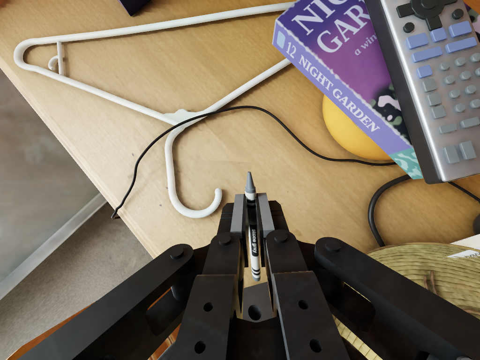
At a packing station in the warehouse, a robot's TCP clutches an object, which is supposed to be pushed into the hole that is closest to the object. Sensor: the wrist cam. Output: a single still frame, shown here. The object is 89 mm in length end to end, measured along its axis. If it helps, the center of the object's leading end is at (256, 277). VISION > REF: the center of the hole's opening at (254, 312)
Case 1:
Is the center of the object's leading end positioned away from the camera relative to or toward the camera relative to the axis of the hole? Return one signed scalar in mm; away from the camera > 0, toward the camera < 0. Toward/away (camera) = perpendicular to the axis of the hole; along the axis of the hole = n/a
+9.3
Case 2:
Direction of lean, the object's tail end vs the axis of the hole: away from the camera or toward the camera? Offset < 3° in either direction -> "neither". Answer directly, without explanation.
Toward
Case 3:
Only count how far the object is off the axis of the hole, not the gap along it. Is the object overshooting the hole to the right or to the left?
right
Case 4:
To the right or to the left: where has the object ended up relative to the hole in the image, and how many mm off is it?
To the right, 3.5 mm
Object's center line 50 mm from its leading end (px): (252, 226)
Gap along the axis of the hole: 24.7 mm
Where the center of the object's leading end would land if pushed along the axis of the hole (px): (258, 300)
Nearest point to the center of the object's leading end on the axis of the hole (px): (252, 288)
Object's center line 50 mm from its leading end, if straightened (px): (252, 221)
